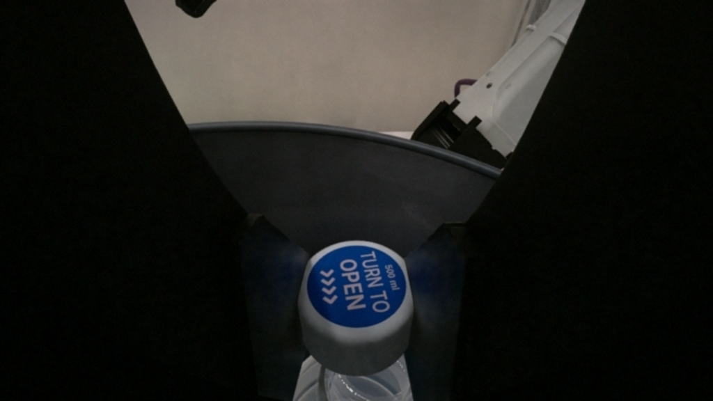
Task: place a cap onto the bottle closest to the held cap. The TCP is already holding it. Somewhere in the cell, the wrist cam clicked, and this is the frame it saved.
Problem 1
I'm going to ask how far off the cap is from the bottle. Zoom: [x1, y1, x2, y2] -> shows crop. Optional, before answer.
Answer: [230, 151, 480, 401]
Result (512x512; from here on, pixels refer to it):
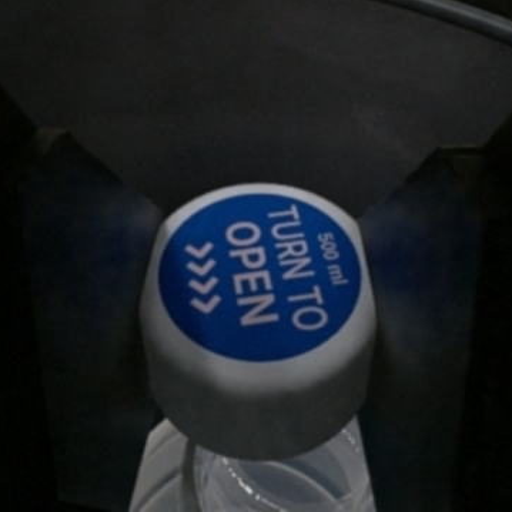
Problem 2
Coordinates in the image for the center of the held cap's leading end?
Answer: [259, 342]
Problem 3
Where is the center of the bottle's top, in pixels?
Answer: [303, 413]
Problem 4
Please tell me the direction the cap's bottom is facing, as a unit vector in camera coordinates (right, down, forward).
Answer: [0.00, 0.78, 0.63]
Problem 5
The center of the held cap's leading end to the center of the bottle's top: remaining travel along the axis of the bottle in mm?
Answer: 4.5 mm
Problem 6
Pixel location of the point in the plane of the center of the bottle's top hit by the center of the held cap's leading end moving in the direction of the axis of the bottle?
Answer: [257, 360]
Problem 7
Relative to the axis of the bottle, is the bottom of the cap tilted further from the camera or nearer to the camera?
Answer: Further
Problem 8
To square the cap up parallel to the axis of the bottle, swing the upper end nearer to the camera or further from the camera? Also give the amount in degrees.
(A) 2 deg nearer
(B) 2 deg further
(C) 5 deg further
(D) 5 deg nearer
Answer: B
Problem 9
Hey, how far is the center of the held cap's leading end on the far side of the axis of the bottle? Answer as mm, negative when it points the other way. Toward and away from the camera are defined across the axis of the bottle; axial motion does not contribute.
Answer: 5.7
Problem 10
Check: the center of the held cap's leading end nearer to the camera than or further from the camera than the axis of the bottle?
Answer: Further
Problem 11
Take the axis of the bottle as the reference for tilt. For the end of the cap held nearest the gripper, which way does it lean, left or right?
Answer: left
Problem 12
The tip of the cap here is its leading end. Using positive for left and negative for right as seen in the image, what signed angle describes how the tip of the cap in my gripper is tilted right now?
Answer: -5°
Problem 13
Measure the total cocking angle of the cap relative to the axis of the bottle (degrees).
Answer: 5 deg
